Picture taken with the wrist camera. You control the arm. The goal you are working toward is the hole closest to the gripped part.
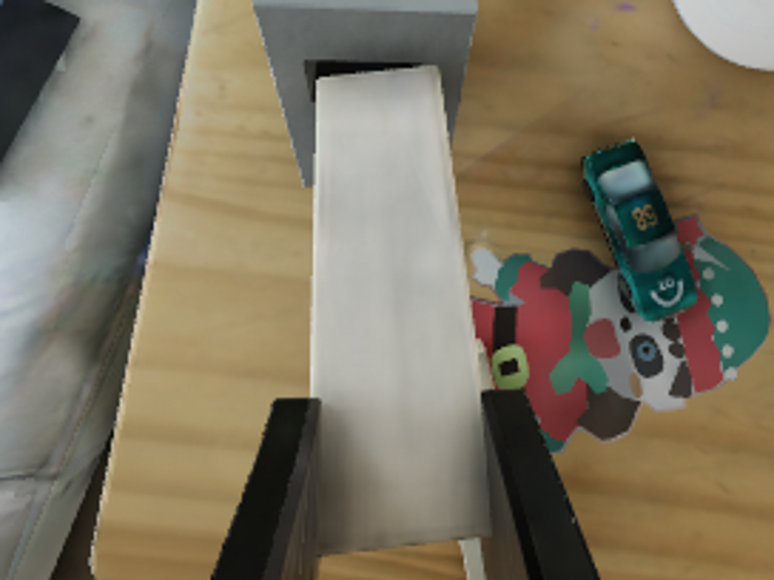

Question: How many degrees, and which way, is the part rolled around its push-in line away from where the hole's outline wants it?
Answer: 6° counterclockwise.
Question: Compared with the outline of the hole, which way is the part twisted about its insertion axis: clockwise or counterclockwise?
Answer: It's twisted counterclockwise.
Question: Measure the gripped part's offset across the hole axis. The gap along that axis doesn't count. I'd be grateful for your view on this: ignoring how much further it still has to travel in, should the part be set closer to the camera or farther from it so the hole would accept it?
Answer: farther
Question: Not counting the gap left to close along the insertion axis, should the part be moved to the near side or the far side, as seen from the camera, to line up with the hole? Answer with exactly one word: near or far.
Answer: far
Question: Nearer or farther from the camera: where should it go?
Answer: farther
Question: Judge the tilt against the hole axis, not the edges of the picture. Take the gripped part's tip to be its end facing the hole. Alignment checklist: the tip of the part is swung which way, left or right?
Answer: left
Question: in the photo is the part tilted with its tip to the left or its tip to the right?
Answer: left
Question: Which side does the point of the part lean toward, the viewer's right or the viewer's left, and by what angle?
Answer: The viewer's left, 5°
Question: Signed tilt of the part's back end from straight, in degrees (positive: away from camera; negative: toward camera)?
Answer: +3°
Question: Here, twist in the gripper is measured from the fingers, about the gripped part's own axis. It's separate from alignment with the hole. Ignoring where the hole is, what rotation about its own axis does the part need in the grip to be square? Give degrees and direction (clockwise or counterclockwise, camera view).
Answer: 5° clockwise
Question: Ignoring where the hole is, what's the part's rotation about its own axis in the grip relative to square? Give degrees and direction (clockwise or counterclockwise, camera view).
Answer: 5° counterclockwise
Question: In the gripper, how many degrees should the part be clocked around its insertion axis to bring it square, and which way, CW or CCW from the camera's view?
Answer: 5° CW
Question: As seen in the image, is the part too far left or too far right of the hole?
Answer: Too far right
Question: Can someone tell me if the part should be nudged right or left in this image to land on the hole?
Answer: It should be nudged left.
